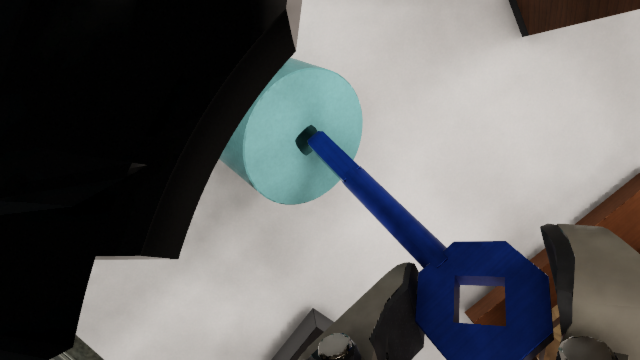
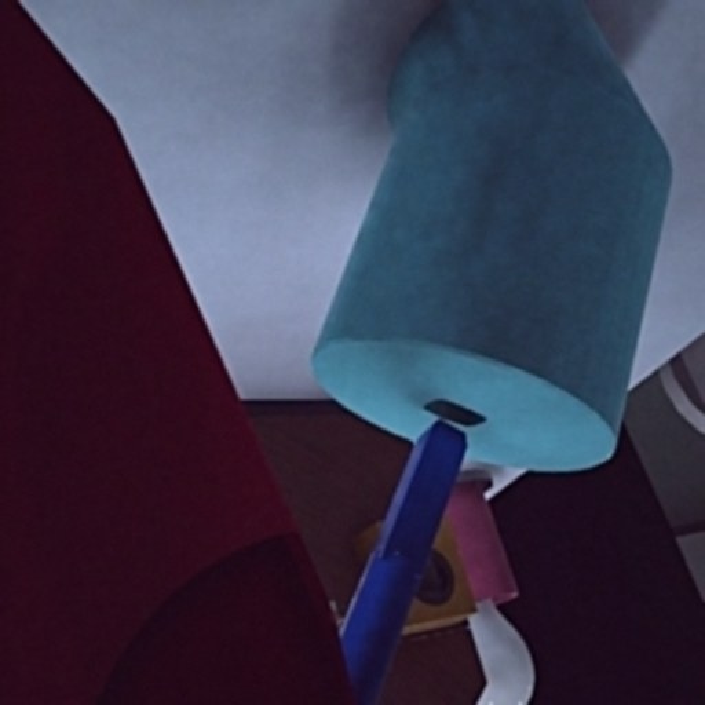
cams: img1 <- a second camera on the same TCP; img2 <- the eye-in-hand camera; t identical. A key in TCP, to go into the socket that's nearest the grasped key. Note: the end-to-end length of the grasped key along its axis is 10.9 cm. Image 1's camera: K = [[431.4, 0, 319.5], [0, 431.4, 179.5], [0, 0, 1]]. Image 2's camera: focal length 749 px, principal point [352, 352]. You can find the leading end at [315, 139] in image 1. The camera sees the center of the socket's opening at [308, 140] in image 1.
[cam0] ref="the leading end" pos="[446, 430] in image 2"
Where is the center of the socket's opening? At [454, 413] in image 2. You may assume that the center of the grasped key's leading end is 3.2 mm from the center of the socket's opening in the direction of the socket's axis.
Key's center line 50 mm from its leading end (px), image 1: [388, 211]
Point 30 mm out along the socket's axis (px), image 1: [353, 165]
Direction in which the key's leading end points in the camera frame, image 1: [-0.50, -0.55, 0.67]
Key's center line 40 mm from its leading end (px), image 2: [373, 626]
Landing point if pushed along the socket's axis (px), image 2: [451, 415]
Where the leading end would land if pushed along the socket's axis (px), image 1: [311, 137]

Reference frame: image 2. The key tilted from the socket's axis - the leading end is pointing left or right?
Right

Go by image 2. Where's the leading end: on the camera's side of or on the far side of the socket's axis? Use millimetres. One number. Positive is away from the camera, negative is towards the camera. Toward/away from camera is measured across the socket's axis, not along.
+1.8

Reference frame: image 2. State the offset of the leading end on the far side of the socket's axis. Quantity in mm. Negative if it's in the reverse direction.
+1.8

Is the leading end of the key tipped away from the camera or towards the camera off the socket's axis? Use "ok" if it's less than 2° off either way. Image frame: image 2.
Away

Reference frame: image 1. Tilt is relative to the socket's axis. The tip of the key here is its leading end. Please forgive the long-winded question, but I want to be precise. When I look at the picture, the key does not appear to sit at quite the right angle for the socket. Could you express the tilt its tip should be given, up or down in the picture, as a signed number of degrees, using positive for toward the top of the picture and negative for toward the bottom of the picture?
-11°

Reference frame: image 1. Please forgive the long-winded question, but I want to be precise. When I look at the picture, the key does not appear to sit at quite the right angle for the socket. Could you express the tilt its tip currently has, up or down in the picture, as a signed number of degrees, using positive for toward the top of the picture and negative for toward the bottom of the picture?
+11°
